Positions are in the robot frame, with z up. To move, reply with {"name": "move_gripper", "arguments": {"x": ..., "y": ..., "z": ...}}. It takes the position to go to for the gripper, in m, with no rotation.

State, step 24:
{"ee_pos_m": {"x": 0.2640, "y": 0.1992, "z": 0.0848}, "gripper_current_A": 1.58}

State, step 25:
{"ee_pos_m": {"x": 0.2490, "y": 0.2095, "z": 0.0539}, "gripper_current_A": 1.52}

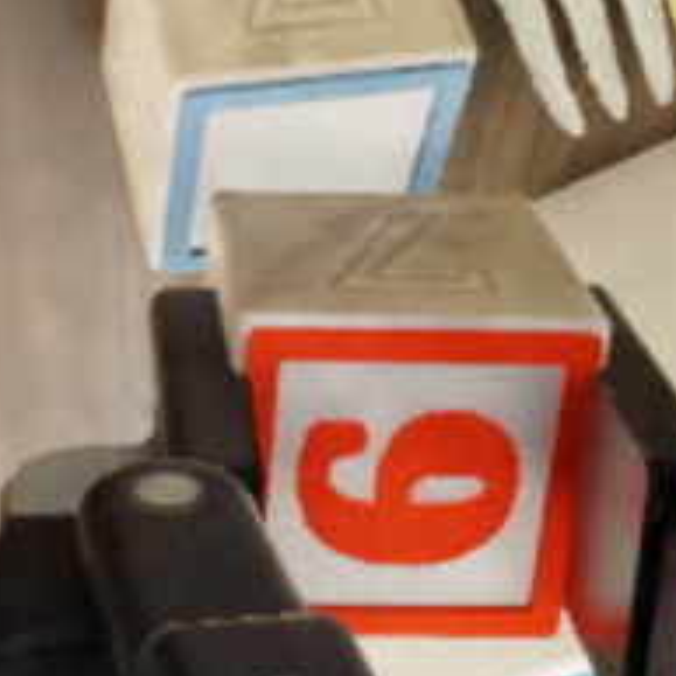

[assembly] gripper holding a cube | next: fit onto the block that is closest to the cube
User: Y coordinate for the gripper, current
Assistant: 0.2095
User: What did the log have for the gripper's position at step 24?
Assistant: {"x": 0.2640, "y": 0.1992, "z": 0.0848}
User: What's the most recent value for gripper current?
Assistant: 1.52 A
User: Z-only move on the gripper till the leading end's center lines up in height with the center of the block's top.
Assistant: {"name": "move_gripper", "arguments": {"x": 0.2490, "y": 0.2095, "z": 0.0378}}
